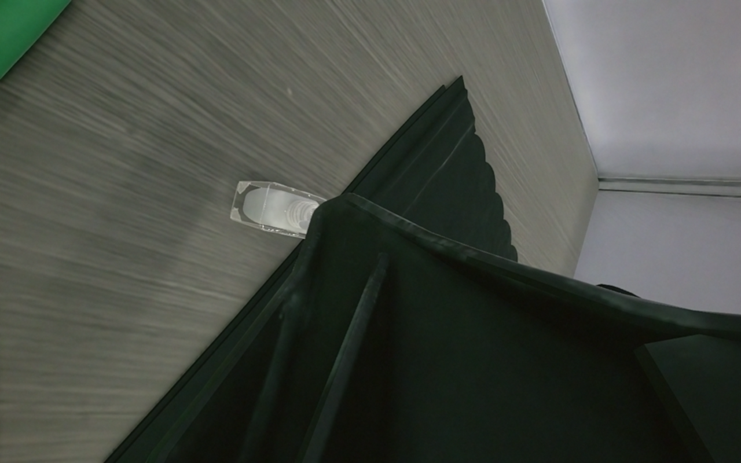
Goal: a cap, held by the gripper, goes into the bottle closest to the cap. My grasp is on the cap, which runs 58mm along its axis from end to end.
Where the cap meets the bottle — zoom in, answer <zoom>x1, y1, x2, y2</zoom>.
<zoom>250, 180, 350, 280</zoom>
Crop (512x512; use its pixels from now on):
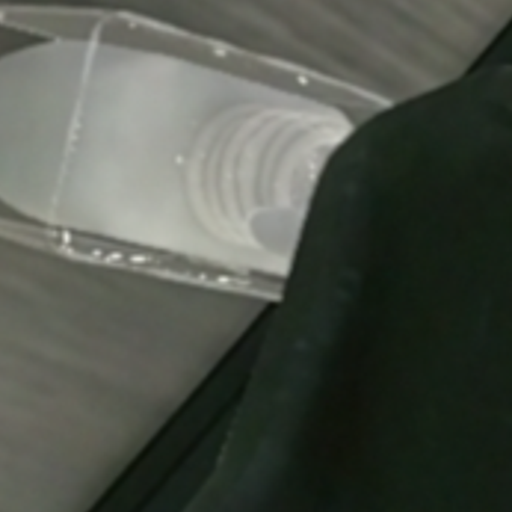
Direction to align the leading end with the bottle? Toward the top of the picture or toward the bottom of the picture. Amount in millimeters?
3.4 mm up
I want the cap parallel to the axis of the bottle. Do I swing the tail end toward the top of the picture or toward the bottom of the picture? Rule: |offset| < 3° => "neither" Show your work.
Leading end at [259, 220]
10 mm back along its center line: [328, 249]
If it were straight, that would be at [335, 237]
The difference has a component of 13.9 px toward the bottom of the picture
At about 13.74 px/mm, that's 13.9 / 13.74 = 1.0 mm
Its tail end leans asin(1.0 / 10) = 6° that way, so its leading end points toward the top of the picture
Final answer: Up
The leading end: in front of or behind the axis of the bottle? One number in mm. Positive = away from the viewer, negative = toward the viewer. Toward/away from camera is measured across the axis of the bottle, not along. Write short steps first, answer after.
Leading end at [259, 220], bottle at [330, 190]
Gap along the axis ≈ 0.6 mm
Pushed straight in, it lands at [255, 219]
Its miss has a component of 68.1 px toward the viewer
Scale that way ≈ 10.67 px/mm
Offset = 68.1 / 10.67 = 6.4 mm
Final answer: -6.4
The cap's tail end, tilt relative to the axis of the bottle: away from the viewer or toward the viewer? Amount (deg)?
2° toward
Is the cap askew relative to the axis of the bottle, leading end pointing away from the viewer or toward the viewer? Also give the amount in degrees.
2° away
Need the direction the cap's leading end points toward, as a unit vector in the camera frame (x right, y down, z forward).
[-0.65, -0.23, 0.72]
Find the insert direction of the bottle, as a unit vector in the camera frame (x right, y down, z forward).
[-0.70, -0.14, 0.70]
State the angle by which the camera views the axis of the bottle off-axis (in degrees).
36
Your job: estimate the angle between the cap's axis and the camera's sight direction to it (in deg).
32
